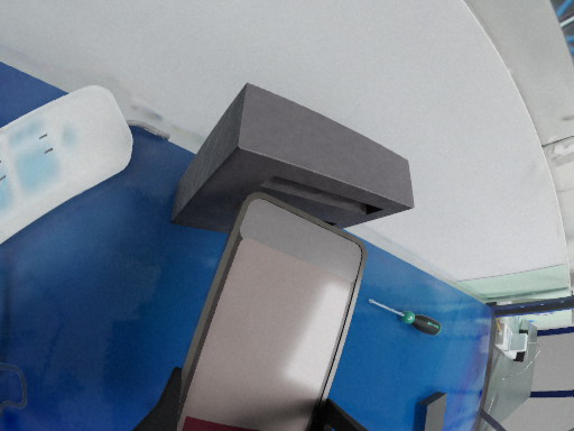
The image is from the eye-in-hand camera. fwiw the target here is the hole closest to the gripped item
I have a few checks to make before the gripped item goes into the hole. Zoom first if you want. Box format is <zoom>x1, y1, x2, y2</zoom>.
<zoom>160, 81, 510, 431</zoom>
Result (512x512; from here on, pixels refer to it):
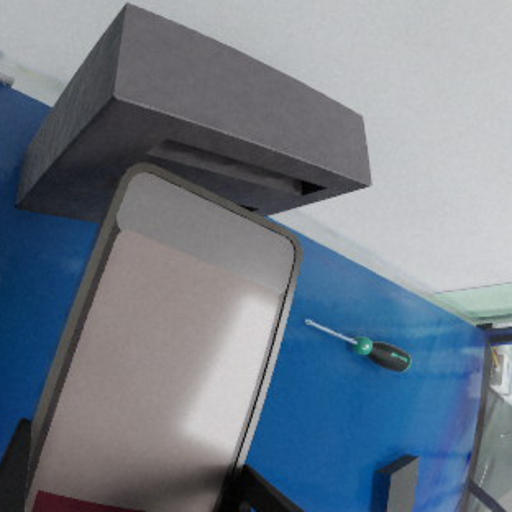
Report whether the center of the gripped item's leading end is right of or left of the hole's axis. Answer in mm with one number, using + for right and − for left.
-10.3
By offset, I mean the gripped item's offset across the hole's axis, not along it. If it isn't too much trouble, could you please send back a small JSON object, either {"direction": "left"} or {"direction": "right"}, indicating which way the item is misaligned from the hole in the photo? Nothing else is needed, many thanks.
{"direction": "left"}
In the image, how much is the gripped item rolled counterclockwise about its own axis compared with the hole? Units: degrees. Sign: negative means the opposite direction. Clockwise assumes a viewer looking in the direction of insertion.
9
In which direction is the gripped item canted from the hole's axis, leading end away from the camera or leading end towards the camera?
away
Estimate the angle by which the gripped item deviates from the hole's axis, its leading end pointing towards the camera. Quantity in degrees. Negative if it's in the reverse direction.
-6
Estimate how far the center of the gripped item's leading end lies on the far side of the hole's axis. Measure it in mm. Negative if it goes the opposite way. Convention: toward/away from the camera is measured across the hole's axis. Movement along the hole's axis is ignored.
-1.2
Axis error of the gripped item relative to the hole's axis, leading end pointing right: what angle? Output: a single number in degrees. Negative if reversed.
15
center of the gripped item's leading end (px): (219, 203)
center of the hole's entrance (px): (247, 172)
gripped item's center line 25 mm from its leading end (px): (200, 266)
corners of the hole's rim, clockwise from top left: (144, 153), (166, 138), (327, 188), (301, 196)
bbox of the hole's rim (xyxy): [144, 138, 327, 196]
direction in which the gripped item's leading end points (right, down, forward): [0.30, -0.89, 0.35]
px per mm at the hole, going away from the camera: 0.9
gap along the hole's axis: 12.5 mm
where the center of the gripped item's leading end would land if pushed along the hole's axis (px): (220, 171)
